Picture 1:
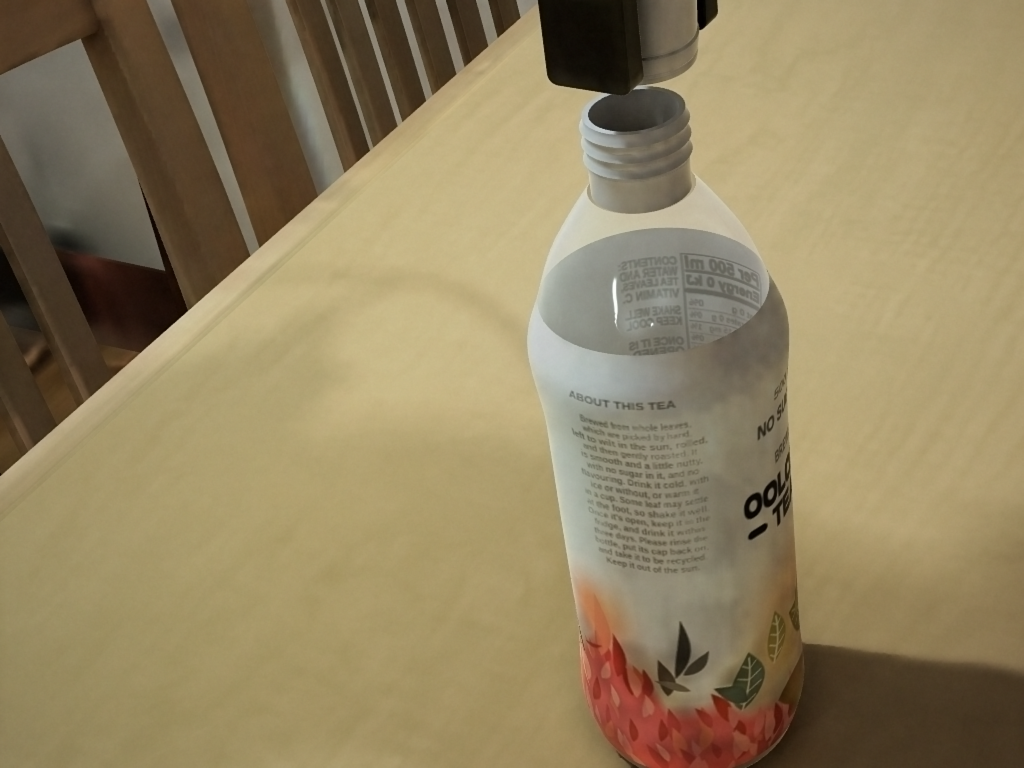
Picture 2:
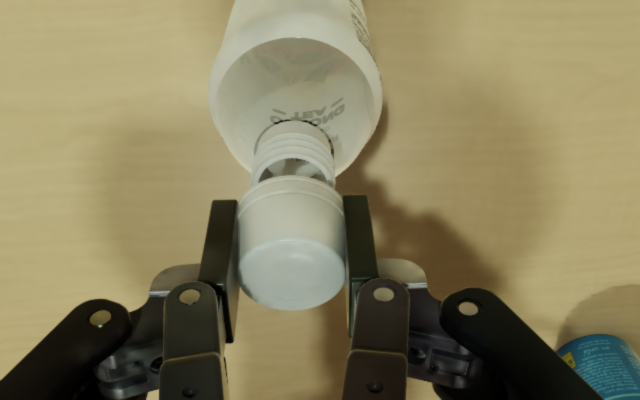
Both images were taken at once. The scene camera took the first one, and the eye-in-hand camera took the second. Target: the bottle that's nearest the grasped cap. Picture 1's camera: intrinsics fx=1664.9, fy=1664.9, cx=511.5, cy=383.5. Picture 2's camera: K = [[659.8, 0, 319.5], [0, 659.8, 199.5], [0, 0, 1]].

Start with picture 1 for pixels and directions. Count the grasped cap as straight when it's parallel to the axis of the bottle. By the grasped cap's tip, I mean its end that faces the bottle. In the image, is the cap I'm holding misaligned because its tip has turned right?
No
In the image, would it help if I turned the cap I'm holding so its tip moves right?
Yes
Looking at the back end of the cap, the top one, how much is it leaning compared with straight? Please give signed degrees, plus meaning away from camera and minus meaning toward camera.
-4.1°
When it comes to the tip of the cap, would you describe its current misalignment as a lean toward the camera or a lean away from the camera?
Away
